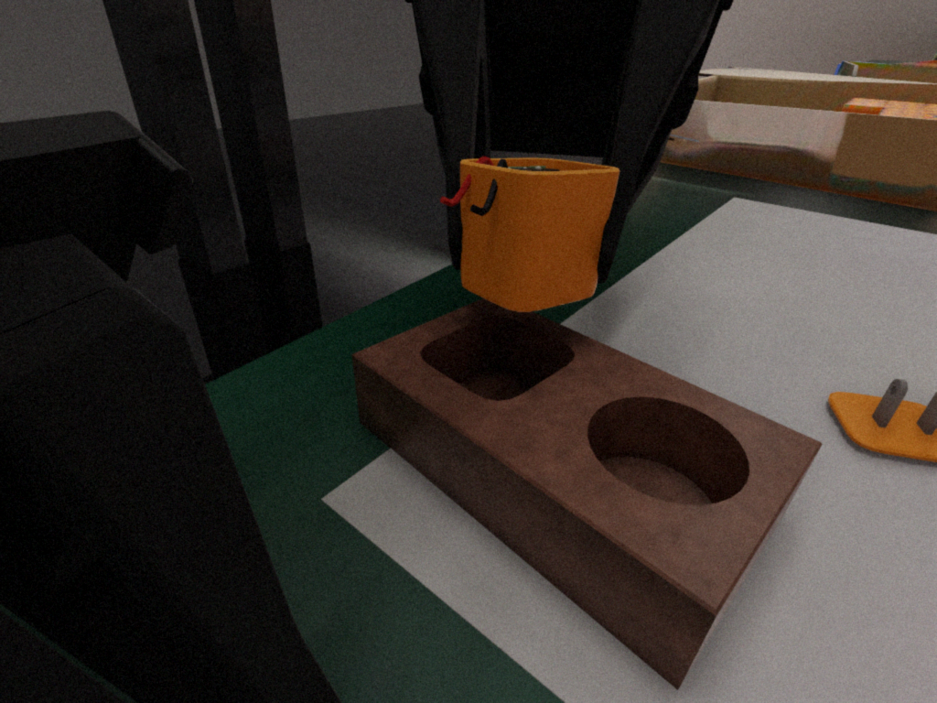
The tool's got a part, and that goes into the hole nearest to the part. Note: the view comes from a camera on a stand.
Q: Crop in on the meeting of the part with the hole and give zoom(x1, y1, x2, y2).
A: zoom(320, 110, 720, 510)
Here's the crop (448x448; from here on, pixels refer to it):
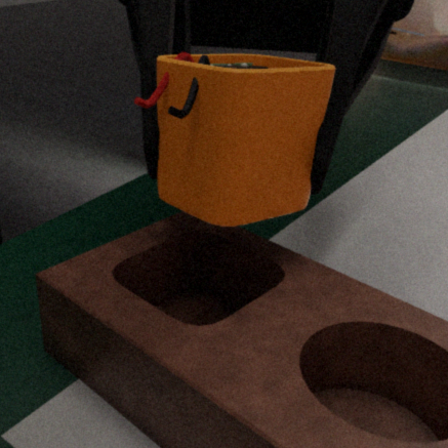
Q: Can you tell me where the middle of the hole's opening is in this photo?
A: (198, 272)
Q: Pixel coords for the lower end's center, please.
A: (231, 203)
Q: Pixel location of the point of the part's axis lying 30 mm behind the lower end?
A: (243, 79)
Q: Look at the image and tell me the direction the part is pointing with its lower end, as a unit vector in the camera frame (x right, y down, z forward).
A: [-0.04, 0.90, 0.43]
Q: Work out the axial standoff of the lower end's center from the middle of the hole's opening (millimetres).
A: 17.0 mm
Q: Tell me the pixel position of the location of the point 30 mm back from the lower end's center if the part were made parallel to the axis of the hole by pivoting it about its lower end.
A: (243, 82)
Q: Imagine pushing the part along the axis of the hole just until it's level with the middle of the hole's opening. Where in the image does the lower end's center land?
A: (226, 260)
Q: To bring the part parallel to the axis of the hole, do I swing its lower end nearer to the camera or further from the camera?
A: Further
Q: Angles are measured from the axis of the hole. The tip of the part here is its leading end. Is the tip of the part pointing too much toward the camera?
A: Yes
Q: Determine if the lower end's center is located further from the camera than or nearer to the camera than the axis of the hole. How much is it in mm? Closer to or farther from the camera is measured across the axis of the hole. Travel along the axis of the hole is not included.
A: Further, 6.8 mm
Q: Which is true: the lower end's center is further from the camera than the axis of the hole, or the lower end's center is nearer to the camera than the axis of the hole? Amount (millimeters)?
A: Further, 6.8 mm
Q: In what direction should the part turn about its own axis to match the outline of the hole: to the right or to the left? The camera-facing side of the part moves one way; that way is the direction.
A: Right
